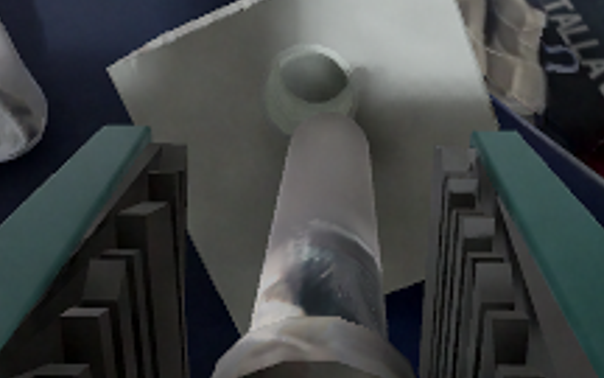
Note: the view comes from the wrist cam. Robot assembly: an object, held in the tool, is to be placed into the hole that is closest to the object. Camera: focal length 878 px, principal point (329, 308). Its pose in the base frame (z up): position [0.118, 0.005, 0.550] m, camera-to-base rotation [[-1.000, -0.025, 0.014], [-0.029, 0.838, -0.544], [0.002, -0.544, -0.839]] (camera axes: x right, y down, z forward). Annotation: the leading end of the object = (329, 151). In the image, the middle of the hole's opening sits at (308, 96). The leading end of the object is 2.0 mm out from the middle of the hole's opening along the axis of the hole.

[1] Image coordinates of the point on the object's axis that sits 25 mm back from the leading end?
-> (326, 189)

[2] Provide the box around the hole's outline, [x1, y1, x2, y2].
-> [264, 51, 351, 139]

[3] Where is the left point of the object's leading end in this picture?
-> (288, 151)

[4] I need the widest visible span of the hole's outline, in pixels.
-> 89 px

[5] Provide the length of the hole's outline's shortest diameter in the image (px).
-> 86 px

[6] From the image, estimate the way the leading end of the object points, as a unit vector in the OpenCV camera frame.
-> [0.01, -0.43, 0.90]

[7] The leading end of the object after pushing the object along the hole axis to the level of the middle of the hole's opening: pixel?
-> (329, 149)

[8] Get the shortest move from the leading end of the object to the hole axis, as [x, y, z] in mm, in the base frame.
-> [4.3, -5.7, 8.7]

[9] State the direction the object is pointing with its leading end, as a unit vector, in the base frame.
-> [0.01, -0.85, -0.53]

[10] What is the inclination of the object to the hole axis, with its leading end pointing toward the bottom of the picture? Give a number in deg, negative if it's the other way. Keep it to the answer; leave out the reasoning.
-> -1

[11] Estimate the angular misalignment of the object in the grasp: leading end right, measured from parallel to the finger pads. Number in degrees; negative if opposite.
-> 1

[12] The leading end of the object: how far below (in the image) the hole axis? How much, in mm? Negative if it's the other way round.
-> 10.5

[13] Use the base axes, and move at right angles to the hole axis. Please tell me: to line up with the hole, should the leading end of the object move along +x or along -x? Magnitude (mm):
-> +x, 4.3 mm

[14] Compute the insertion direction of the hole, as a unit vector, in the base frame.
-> [0.00, -0.84, -0.55]
